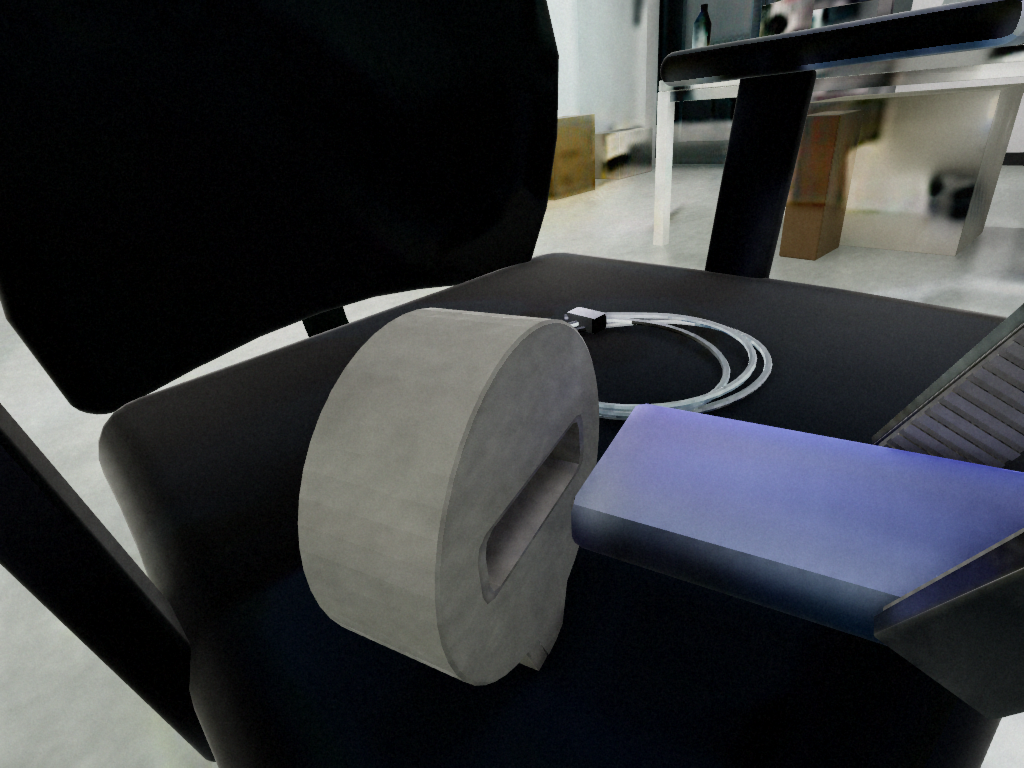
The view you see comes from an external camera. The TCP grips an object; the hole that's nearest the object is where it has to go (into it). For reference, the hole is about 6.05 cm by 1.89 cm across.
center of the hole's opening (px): [540, 496]
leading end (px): [605, 464]
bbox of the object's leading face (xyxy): [566, 400, 634, 544]
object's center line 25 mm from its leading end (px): [692, 485]
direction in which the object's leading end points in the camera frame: [-0.87, -0.16, 0.46]
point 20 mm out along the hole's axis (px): [608, 514]
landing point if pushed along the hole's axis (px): [562, 455]
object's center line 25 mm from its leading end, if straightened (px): [692, 483]
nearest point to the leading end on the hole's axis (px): [585, 508]

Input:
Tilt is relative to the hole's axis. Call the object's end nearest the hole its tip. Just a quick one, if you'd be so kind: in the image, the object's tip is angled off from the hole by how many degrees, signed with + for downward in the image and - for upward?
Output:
-2°

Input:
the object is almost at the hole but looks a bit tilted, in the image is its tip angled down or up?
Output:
its tip is angled up.

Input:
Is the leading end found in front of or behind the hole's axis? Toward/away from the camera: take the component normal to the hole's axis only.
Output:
behind

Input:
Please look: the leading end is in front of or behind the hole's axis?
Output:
behind
